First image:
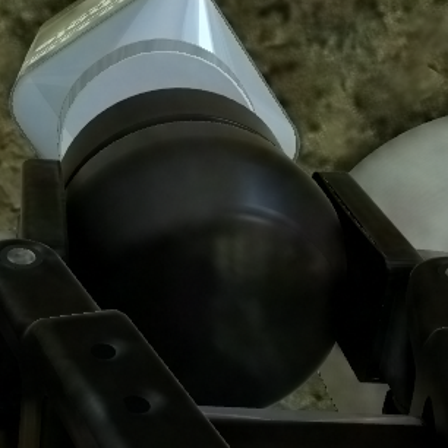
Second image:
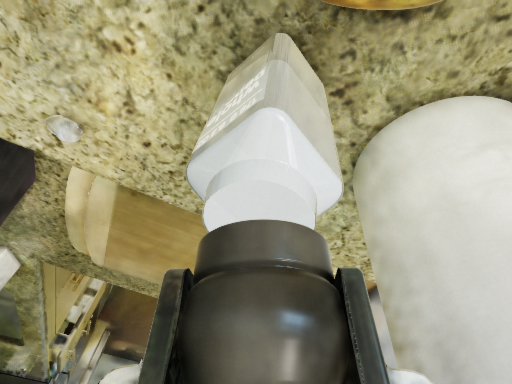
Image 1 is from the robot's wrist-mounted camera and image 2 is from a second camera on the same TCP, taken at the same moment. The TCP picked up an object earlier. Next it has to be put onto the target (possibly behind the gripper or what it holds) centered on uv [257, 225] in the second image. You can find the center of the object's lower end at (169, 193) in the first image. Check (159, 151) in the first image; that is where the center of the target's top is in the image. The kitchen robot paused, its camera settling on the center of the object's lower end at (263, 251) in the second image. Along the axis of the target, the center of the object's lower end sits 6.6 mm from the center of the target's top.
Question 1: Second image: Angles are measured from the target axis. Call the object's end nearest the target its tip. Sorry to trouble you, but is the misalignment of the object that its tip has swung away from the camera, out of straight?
No
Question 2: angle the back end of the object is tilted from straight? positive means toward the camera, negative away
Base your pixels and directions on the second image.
-12°
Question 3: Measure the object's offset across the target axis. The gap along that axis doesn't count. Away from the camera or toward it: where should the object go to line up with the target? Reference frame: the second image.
Toward it
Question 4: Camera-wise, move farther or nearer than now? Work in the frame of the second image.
Nearer
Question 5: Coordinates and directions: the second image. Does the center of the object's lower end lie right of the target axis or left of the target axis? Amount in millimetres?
2.9 mm right
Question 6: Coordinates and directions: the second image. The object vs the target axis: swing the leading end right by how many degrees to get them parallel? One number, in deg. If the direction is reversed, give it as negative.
6
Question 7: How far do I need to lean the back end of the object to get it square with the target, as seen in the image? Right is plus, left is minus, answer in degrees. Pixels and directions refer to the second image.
-6°
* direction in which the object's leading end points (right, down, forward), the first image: [0.02, -0.45, 0.89]
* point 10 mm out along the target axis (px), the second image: (255, 246)
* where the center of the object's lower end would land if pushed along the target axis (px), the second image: (264, 237)
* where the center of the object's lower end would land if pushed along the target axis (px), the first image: (167, 183)
